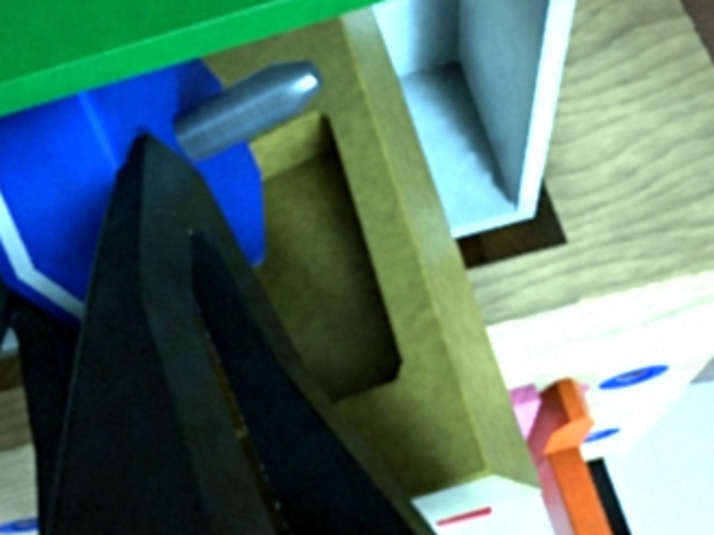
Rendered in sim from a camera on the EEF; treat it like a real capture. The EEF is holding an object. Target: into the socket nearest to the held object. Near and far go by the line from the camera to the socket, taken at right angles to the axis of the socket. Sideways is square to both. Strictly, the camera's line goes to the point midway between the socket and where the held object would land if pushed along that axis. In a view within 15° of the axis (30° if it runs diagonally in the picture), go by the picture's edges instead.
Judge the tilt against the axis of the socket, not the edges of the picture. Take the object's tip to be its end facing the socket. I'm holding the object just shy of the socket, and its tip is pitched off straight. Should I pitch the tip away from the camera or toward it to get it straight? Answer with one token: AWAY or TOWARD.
AWAY
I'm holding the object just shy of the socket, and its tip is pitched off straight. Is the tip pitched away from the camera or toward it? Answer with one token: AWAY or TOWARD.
TOWARD
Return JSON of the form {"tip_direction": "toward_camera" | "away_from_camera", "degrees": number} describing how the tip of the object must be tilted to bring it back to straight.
{"tip_direction": "away_from_camera", "degrees": 12.0}
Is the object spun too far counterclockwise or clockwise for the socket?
Clockwise
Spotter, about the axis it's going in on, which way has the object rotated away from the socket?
Clockwise
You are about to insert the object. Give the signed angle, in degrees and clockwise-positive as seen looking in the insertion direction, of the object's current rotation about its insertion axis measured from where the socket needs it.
+2.6°
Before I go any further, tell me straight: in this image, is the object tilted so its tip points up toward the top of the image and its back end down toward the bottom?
No
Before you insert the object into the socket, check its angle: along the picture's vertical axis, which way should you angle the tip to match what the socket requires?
Up
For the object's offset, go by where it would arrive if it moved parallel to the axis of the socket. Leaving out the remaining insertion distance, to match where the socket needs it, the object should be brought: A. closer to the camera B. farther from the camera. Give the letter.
A
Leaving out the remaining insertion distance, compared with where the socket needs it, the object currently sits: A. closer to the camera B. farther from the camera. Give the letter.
B
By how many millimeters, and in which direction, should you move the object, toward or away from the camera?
14 mm toward the camera
